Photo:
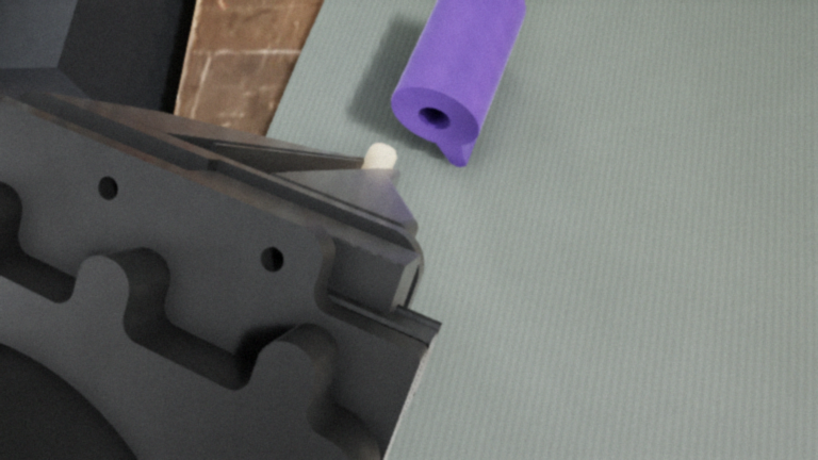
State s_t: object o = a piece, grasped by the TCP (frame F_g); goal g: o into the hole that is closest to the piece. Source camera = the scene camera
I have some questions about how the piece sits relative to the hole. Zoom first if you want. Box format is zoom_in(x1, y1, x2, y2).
zoom_in(300, 50, 460, 210)
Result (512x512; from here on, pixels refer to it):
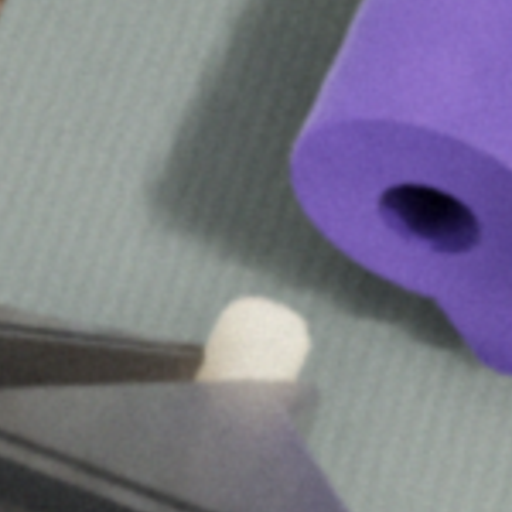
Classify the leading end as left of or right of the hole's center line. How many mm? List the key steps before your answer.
Leading end at [273, 314], hole at [429, 219]
Gap along the axis ≈ 13.0 mm
Pushed straight in, it lands at [328, 194]
Its miss has a component of 102.6 px left
Scale that way ≈ 11.24 px/mm
Offset = 102.6 / 11.24 = 9.1 mm
So: 9.1 mm left
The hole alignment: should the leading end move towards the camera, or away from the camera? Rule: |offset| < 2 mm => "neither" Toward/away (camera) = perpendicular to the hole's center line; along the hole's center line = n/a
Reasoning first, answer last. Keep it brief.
Leading end at [273, 314], hole at [429, 219]
Gap along the axis ≈ 13.0 mm
Pushed straight in, it lands at [328, 194]
Its miss has a component of 19.6 px away from the camera
Scale that way ≈ 5.83 px/mm
Offset = 19.6 / 5.83 = 3.4 mm
So: Towards
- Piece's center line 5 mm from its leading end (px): [252, 362]
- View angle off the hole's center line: 59°
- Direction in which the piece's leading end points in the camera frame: [0.36, -0.88, 0.30]
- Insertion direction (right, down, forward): [0.36, -0.88, 0.31]
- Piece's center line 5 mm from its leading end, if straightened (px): [251, 361]
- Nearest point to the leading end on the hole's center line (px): [376, 342]
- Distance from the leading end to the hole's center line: 9.7 mm
